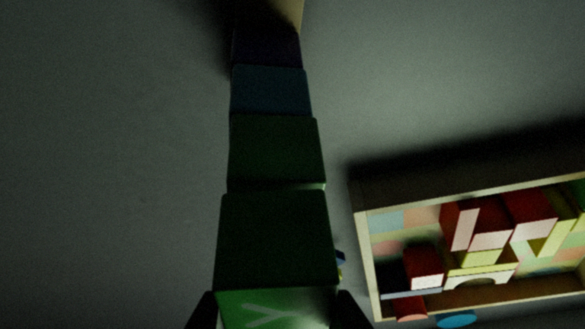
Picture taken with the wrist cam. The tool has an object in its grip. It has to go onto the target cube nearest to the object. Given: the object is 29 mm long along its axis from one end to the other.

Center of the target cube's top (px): [274, 210]
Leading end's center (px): [275, 221]
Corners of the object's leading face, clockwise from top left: [220, 191], [324, 186], [319, 245], [232, 250]
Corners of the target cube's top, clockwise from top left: [225, 179], [328, 181], [314, 234], [229, 234]
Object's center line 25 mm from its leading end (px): [277, 298]
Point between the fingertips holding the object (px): [282, 295]
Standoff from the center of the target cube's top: 0.0039 m
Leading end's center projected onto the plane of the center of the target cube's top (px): [274, 210]
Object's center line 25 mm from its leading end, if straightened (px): [277, 301]
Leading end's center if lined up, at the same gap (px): [275, 220]

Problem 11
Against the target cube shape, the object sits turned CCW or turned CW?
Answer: CCW

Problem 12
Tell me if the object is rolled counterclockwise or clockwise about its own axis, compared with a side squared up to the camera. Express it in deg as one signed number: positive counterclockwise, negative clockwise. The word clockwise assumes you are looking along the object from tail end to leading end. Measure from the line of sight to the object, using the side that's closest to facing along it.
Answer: 1

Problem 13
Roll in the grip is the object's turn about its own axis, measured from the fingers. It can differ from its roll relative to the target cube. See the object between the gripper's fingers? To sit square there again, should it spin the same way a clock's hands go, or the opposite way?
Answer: It should spin the same way as a clock's hands, by 5°.

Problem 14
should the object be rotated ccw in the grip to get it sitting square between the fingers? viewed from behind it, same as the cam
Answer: no

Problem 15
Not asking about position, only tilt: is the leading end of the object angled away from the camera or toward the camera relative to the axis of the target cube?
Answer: Away

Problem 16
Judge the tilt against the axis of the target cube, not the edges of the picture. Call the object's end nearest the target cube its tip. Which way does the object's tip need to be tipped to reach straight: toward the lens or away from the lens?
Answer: Toward the lens, by 4°.
